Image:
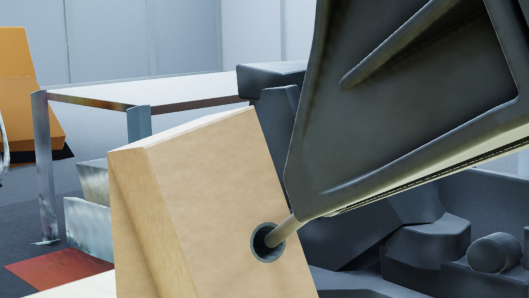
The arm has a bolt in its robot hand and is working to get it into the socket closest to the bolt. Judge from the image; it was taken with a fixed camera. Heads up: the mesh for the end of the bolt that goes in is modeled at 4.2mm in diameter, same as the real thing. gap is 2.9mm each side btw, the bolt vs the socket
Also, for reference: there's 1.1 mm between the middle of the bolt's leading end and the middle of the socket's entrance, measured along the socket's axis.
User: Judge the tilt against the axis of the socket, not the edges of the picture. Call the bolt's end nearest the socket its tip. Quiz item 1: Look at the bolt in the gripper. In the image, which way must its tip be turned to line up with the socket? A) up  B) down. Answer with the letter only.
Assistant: A
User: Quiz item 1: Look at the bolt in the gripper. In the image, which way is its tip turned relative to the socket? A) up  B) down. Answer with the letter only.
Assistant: B
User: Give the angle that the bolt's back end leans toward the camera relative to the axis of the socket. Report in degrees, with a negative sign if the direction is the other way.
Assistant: +12
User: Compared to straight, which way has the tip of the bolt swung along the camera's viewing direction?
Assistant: Away from the camera
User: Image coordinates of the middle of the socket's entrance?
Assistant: (268, 242)
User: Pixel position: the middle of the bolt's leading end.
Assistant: (269, 241)
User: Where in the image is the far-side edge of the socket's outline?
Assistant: (282, 244)
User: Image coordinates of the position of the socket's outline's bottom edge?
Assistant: (265, 259)
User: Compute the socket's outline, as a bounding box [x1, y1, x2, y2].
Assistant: [253, 225, 282, 259]
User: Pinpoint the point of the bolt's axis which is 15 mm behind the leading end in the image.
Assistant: (287, 228)
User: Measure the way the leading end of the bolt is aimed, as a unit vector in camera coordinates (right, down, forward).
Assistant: [-0.33, 0.38, 0.86]
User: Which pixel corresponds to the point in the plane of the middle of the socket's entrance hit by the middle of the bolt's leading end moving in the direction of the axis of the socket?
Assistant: (268, 241)
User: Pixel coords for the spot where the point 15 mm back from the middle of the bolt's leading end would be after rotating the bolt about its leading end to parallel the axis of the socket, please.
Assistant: (295, 245)
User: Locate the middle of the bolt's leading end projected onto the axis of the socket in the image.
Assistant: (269, 242)
